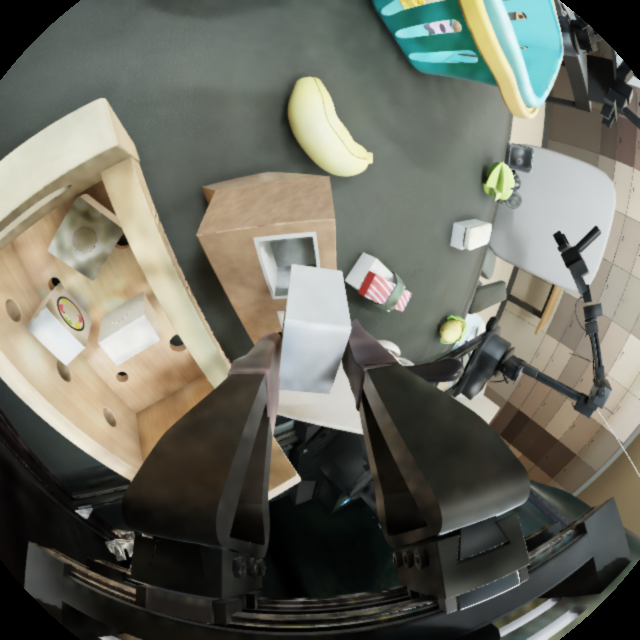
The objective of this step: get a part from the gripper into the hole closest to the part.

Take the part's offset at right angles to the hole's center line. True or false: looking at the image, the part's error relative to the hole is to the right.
True
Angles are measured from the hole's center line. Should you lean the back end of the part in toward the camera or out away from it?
away
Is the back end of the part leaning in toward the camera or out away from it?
toward
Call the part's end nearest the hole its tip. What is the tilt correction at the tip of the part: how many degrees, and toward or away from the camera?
16.8° toward the camera
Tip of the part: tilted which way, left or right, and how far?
1.8° to the right
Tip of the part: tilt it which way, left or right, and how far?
1.8° to the left
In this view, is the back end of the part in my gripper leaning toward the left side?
Yes
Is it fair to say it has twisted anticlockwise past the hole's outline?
No
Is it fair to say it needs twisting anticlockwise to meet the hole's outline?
Yes
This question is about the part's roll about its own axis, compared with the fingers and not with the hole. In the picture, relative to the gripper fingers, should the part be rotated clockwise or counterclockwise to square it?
It should be rotated counterclockwise.
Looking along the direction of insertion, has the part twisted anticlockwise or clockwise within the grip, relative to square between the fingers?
clockwise
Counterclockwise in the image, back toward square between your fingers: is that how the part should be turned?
Yes
